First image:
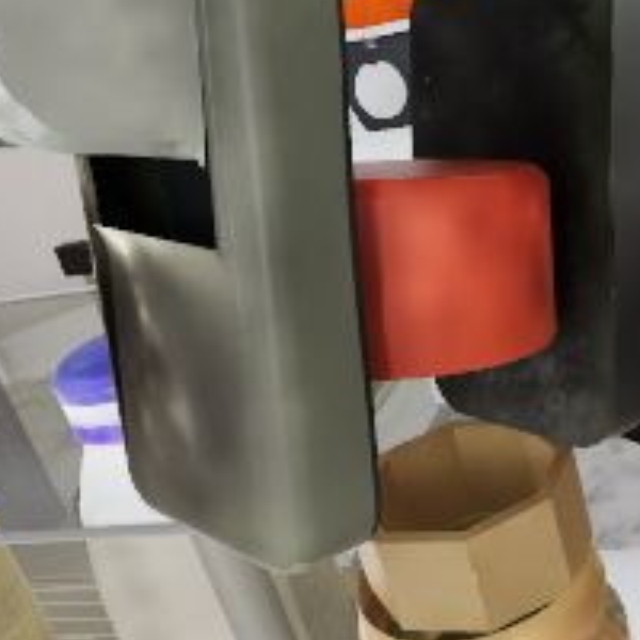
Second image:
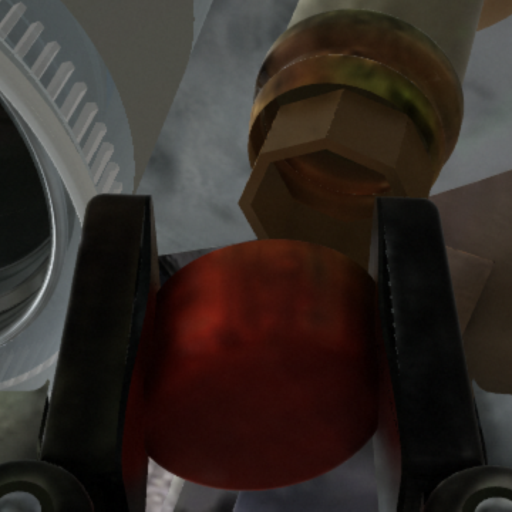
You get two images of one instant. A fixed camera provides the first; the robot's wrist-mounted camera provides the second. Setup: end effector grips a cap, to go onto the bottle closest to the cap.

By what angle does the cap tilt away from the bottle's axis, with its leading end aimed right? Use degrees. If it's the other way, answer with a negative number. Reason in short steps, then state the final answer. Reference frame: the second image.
Leading end at (263, 323)
10 mm back along its center line: (265, 394)
If it were straight, that would be at (238, 391)
The difference has a component of 26.3 px right
At about 9.92 px/mm, that's 26.3 / 9.92 = 2.7 mm
Its back end leans asin(2.7 / 10) = 16° that way, so its leading end points left
=> -16
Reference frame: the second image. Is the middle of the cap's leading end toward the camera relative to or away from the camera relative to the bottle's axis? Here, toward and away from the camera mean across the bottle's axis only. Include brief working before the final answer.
The second image: leading end at (263, 323), bottle at (328, 214)
The first image: leading end at (404, 338), bottle at (457, 474)
Let g be the gap along the axis, d the offset away from the second image's camera, and s the offset to the right in the second image
s ≈ -2.8 mm
In the second image it looks 13.3 mm out along the axis: 0.65 g + 0.76 d + 0.01 s = 13.3
In the first image it looks 11.4 mm out along the axis: 0.87 g - 0.46 d + 0.2 s = 11.4
Solving: g = 15.9 mm, d = 4.0 mm
=> Away
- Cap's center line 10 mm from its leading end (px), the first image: (396, 210)
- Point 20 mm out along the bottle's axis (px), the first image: (397, 268)
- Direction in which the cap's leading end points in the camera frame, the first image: [0.02, 0.96, 0.27]
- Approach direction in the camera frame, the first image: [0.21, 0.87, 0.44]
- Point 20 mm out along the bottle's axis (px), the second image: (287, 335)
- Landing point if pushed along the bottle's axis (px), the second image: (297, 230)
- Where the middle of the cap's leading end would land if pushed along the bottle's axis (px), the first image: (453, 504)
